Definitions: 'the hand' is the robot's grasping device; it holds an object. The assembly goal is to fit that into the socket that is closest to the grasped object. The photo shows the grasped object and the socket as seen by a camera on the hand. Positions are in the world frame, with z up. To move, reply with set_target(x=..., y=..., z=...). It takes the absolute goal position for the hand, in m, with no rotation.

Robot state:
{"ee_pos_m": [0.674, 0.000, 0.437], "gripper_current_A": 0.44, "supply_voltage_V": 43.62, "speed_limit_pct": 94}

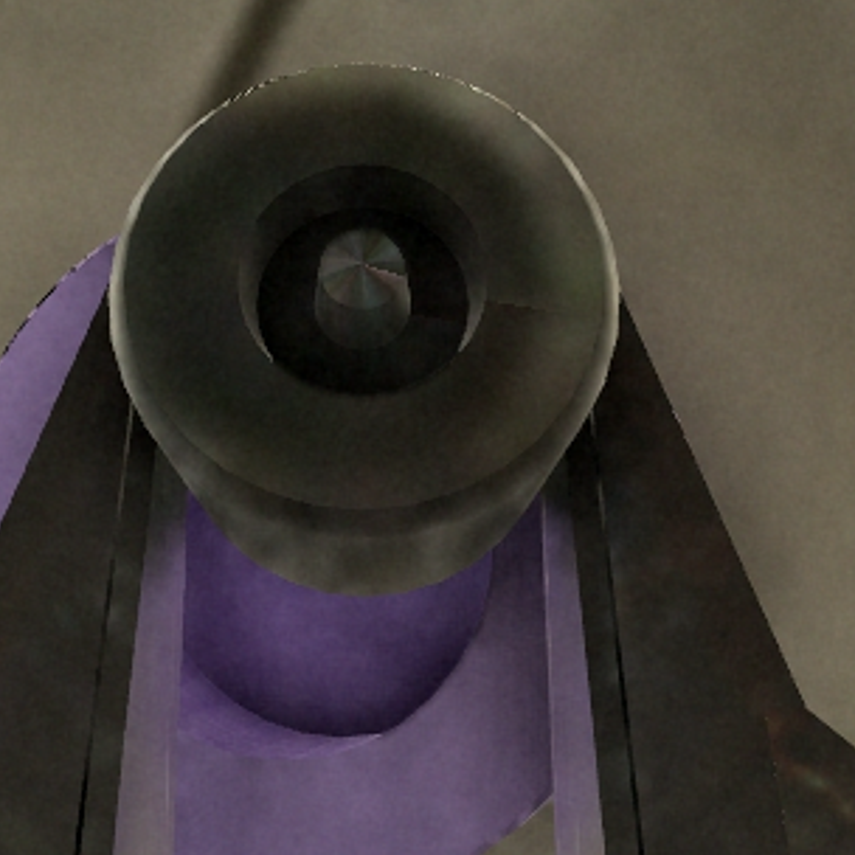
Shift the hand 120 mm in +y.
set_target(x=0.674, y=0.120, z=0.437)
